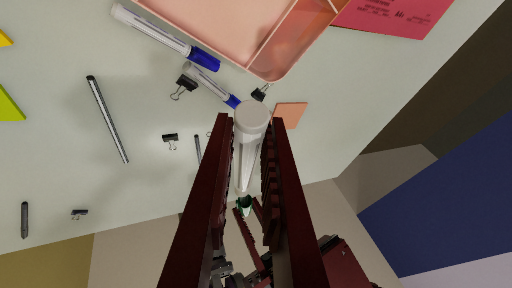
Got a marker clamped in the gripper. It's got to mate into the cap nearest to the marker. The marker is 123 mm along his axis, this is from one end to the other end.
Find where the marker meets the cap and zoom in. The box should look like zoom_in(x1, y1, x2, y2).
zoom_in(200, 140, 300, 240)
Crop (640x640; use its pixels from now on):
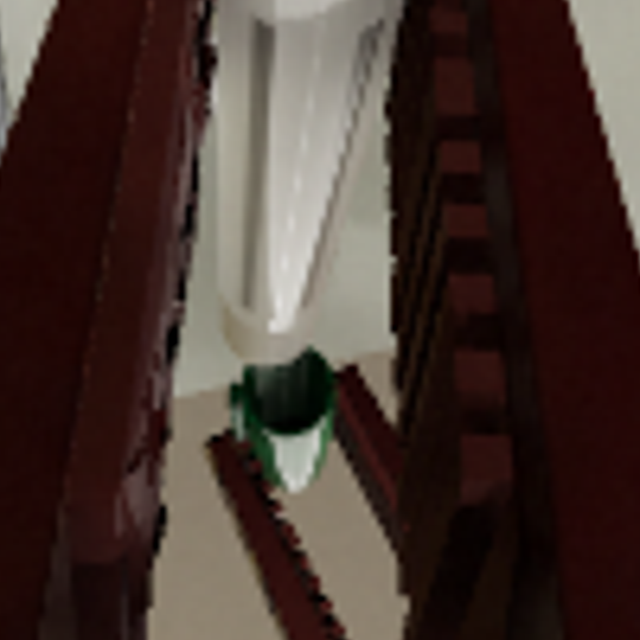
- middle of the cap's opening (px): (287, 387)
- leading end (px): (267, 321)
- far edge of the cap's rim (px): (284, 345)
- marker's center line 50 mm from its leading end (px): (281, 216)
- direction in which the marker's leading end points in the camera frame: [-0.10, 0.44, 0.89]
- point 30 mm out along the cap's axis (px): (284, 326)
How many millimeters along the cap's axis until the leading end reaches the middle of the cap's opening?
Hard to tell at this size: about 23 to 45 mm. A closer look would help.
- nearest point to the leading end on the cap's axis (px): (284, 323)
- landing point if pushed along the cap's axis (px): (273, 385)
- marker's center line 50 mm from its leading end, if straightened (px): (253, 167)
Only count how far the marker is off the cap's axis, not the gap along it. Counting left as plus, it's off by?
2 mm
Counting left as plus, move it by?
-2 mm
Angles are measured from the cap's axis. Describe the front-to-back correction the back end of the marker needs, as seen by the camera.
Leaning away from the camera
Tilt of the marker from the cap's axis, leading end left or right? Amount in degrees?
left, 3°
